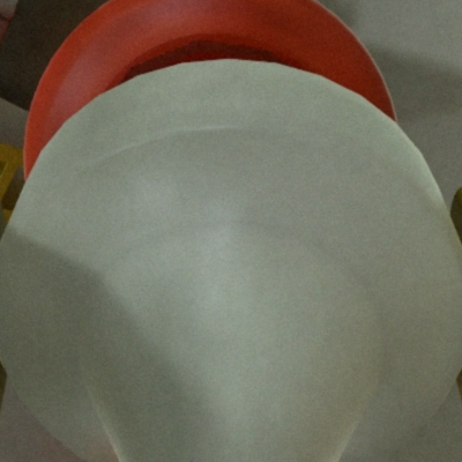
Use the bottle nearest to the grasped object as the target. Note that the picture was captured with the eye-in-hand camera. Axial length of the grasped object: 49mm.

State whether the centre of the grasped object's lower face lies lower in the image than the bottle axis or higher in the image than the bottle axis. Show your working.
Leading end at x=229, y=249, bottle at x=215, y=177
Gap along the axis ≈ 27.0 mm
Pushed straight on, it lands at x=218, y=191
Its miss has a component of 14.6 px toward the bottom of the picture
Scale that way ≈ 7.79 px/mm
Offset = 14.6 / 7.79 = 1.9 mm
Answer: lower

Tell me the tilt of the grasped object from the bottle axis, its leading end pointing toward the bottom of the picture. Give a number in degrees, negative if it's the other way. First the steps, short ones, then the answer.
Leading end at x=229, y=249
20 mm back along its center line: x=227, y=409
If it were straight, that would be at x=244, y=325
The difference has a component of 91.5 px toward the bottom of the picture
At about 13.32 px/mm, that's 91.5 / 13.32 = 6.9 mm
Its back end leans asin(6.9 / 20) = 20° that way, so its leading end points toward the top of the picture
Answer: -20

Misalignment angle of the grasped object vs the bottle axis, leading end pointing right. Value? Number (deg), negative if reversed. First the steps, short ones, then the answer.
Leading end at x=229, y=249
20 mm back along its center line: x=227, y=409
If it were straight, that would be at x=244, y=325
The difference has a component of 15.6 px left
At about 13.74 px/mm, that's 15.6 / 13.74 = 1.1 mm
Its back end leans asin(1.1 / 20) = 3° that way, so its leading end points right
Answer: 3
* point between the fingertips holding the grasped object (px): x=227, y=246
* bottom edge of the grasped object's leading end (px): x=229, y=408
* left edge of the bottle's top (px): x=78, y=177
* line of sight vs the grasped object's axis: 36°
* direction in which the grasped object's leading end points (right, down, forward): [0.04, -0.42, 0.91]
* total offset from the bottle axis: 1.9 mm
